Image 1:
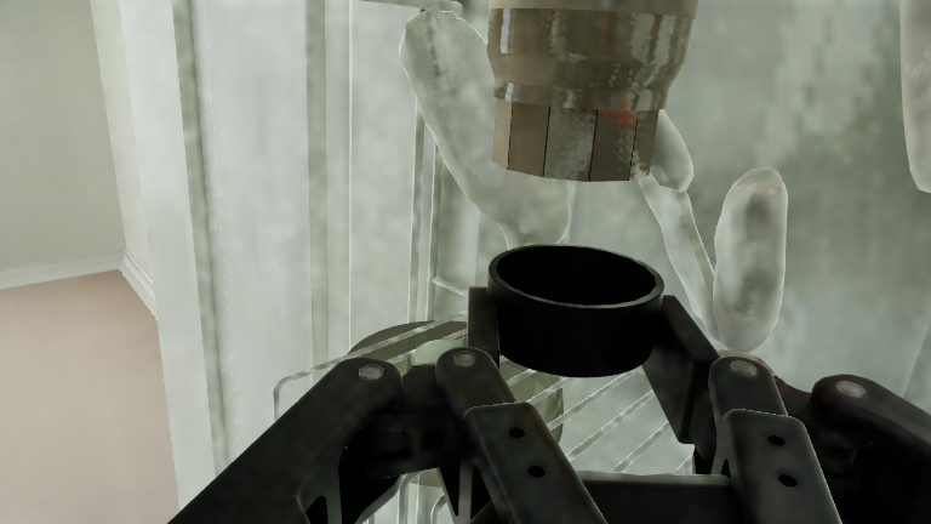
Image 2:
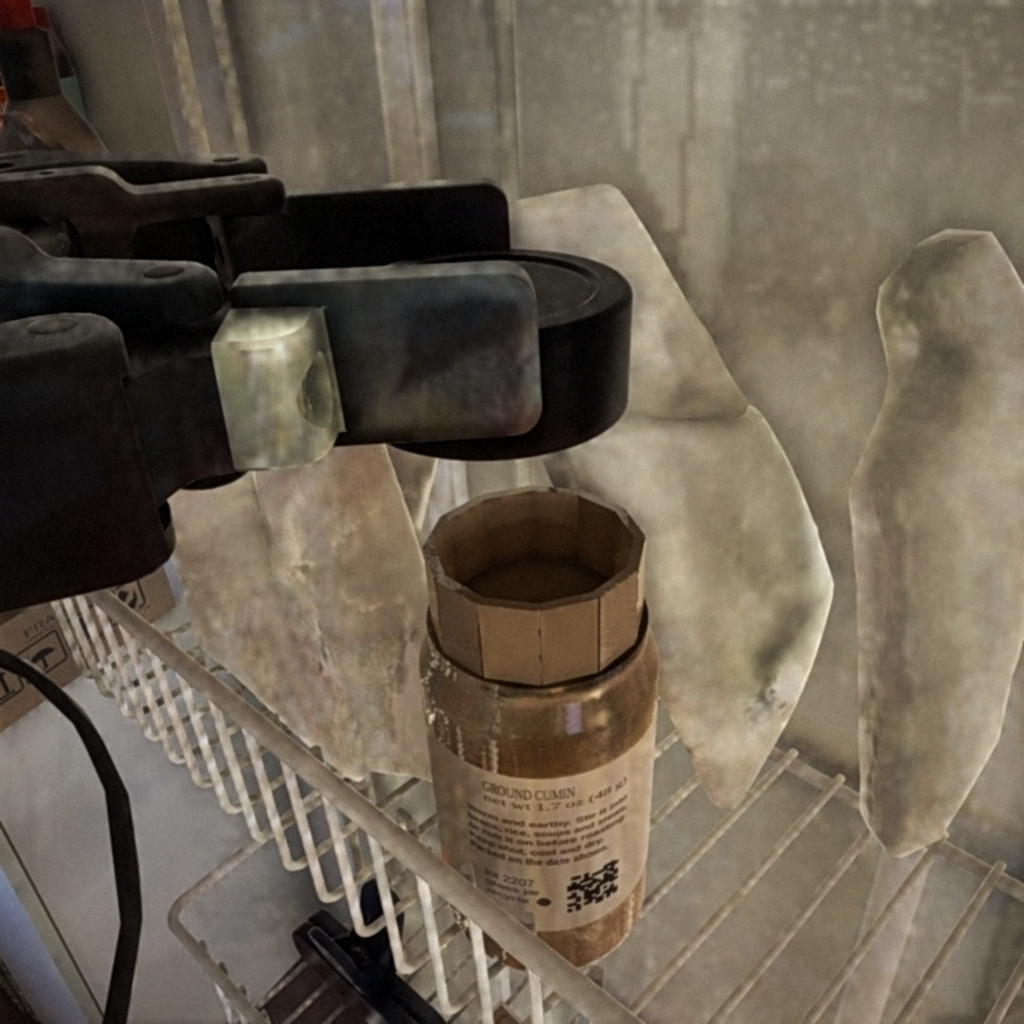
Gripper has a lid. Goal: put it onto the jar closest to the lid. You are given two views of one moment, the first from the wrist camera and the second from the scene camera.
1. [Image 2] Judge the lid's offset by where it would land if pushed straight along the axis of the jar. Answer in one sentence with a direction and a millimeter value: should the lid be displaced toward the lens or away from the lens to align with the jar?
It should be displaced 3.0 mm toward the lens.
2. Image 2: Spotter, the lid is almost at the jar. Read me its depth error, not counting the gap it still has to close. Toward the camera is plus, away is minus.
-3.0 mm
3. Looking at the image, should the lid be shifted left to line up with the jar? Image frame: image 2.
No
